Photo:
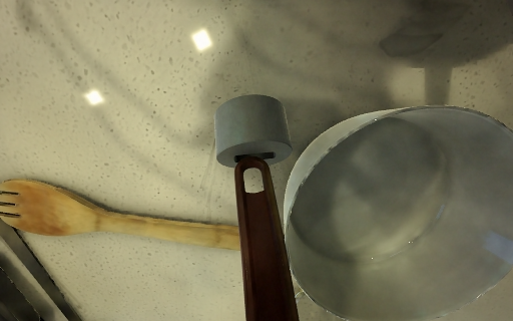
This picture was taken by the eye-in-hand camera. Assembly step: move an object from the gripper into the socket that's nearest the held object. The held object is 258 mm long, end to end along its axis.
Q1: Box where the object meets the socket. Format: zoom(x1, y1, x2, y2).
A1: zoom(140, 150, 300, 310)
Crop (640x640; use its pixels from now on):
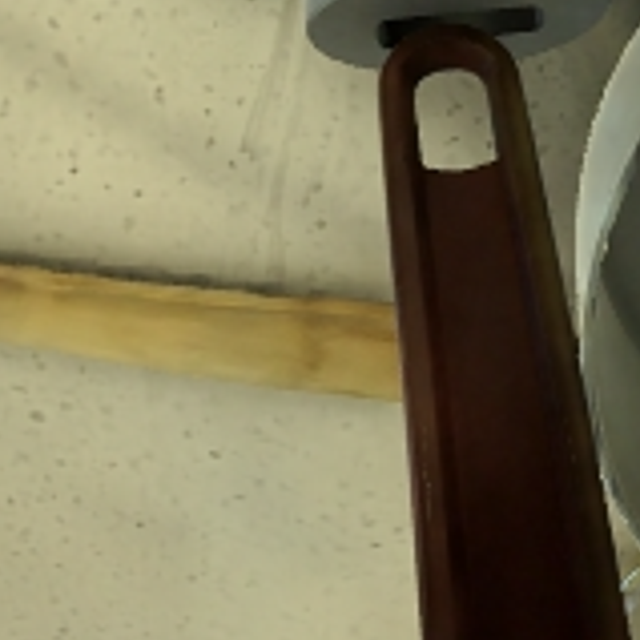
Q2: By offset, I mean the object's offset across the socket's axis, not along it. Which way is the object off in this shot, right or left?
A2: It's off to the left.
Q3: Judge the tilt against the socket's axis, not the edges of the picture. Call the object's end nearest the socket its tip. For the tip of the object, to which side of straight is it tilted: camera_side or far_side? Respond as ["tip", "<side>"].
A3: ["tip", "far_side"]
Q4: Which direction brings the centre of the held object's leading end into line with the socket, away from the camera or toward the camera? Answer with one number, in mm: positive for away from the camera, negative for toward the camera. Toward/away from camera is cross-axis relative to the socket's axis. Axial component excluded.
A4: 3
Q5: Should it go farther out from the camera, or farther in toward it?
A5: Farther out from the camera, 3 mm.
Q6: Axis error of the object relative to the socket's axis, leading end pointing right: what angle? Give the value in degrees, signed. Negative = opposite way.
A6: -1.0
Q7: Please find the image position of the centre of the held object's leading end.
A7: [441, 30]
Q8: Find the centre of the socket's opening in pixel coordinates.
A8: [460, 26]
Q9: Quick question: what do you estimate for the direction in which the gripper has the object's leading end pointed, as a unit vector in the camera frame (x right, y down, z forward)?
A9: [-0.12, -0.83, 0.55]
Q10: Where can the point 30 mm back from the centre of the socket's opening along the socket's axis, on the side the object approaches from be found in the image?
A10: [484, 225]
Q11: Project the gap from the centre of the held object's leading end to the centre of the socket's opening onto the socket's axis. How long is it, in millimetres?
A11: 1 mm
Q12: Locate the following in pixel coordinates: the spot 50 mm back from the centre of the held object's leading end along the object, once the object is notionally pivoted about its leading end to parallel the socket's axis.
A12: [482, 394]
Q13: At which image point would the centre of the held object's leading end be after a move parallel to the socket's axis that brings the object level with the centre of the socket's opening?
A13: [440, 22]
